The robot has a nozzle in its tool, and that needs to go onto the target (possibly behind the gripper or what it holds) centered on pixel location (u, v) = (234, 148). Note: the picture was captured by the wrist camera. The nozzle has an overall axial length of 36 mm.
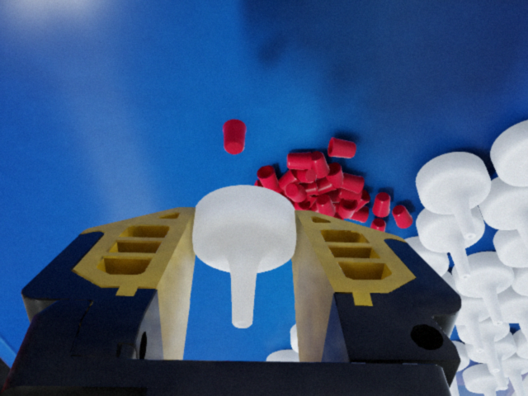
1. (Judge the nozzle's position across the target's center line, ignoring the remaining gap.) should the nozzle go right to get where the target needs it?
no
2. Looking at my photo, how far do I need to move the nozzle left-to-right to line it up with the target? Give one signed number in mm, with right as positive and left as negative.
-4.0 mm
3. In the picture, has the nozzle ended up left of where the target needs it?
No
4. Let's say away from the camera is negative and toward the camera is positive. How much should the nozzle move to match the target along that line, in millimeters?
+2.0 mm
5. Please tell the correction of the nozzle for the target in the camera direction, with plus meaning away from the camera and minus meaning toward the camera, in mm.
-2.0 mm
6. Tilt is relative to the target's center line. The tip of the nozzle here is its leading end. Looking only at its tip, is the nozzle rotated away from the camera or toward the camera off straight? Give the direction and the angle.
Toward the camera, 3°
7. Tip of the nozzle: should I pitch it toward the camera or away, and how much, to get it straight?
Away, 3°
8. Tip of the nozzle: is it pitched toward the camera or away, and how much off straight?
Toward, 3°
